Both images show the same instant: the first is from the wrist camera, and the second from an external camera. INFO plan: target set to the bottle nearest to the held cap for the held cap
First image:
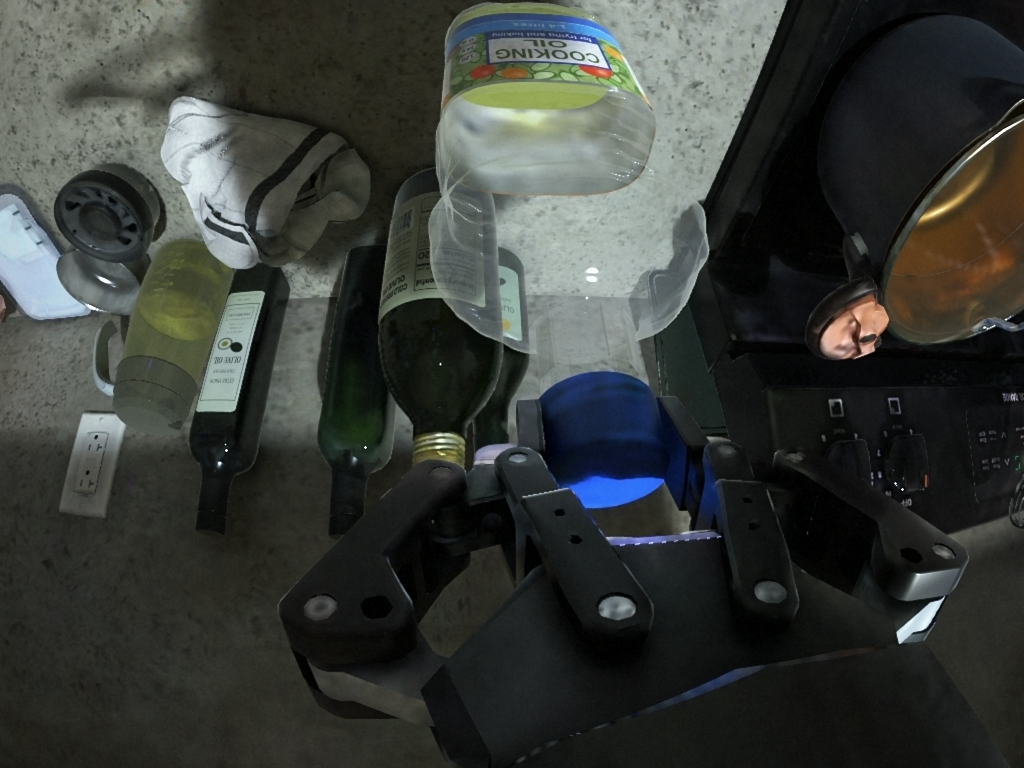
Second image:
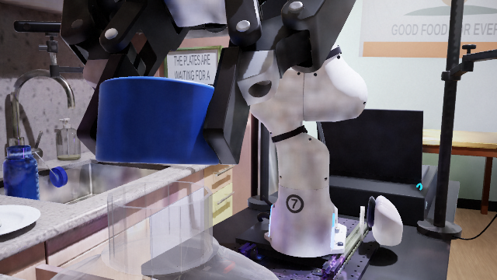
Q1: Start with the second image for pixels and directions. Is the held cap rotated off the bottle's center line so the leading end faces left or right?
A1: Left
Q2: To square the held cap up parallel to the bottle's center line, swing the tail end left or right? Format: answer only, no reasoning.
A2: Left
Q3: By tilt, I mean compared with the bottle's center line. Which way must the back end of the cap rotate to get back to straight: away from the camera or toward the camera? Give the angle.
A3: Toward the camera, 11°
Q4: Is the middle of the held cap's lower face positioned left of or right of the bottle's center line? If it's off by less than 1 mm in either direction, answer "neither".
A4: neither
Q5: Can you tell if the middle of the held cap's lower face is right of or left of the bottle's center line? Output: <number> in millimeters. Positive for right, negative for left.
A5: -0.2
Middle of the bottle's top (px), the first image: (591, 383)
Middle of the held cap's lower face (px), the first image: (594, 411)
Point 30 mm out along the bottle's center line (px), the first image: (602, 464)
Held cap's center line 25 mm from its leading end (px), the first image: (603, 475)
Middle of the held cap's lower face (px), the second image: (159, 163)
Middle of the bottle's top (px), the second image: (160, 193)
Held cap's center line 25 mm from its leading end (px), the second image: (162, 92)
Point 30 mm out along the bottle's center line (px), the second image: (158, 107)
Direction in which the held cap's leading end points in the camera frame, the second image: [-0.03, 1.00, -0.06]
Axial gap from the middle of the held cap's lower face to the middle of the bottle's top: 10.7 mm
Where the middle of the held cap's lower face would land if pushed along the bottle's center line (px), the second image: (160, 193)
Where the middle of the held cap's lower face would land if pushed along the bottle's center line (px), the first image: (590, 383)
